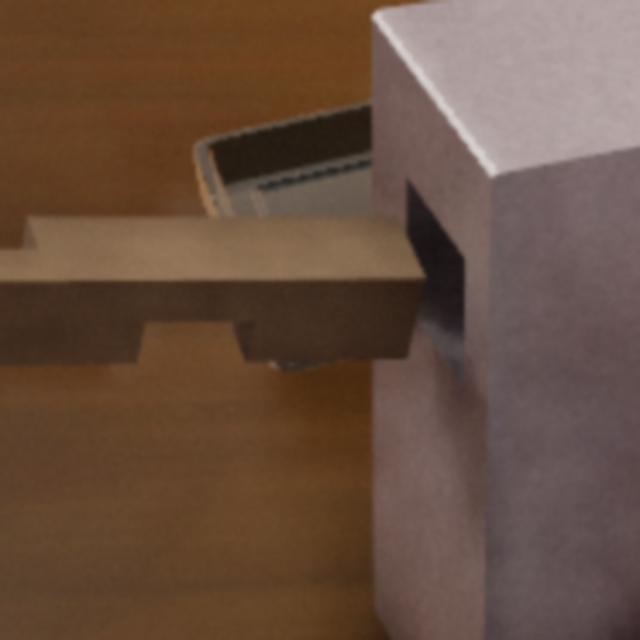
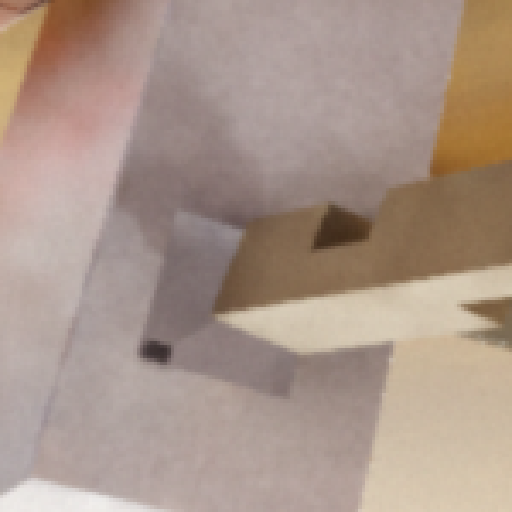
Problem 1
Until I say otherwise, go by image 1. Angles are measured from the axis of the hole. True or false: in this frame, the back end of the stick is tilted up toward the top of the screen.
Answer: True
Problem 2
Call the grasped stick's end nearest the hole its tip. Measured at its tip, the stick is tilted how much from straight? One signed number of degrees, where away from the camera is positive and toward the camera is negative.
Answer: +2°
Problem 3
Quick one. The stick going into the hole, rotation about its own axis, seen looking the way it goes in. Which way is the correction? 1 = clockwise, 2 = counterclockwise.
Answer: 2
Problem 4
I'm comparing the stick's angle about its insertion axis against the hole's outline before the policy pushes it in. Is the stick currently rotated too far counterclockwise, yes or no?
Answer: No.
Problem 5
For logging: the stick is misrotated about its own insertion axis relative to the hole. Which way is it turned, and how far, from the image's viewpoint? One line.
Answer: clockwise 4 degrees
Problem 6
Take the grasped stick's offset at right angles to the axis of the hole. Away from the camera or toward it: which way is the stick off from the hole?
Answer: away
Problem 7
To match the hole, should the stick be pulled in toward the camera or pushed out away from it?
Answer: Pulled in
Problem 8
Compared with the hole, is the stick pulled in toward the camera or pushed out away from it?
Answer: Pushed out
